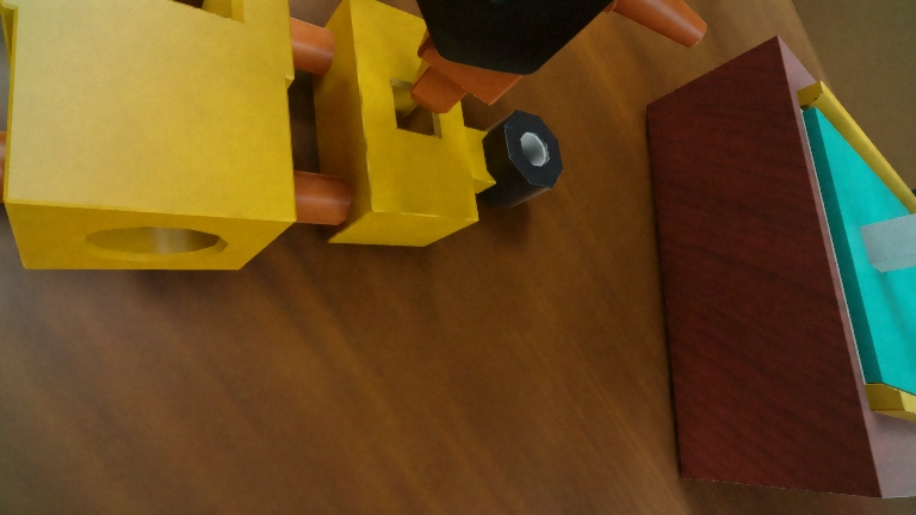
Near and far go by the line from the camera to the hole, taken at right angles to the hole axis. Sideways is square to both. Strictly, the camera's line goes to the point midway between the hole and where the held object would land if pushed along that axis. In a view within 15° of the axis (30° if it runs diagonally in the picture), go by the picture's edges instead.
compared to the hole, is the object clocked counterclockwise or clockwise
clockwise
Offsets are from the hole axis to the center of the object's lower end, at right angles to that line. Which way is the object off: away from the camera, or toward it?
away
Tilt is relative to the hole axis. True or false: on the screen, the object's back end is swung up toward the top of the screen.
True
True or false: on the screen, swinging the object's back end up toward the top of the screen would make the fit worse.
True
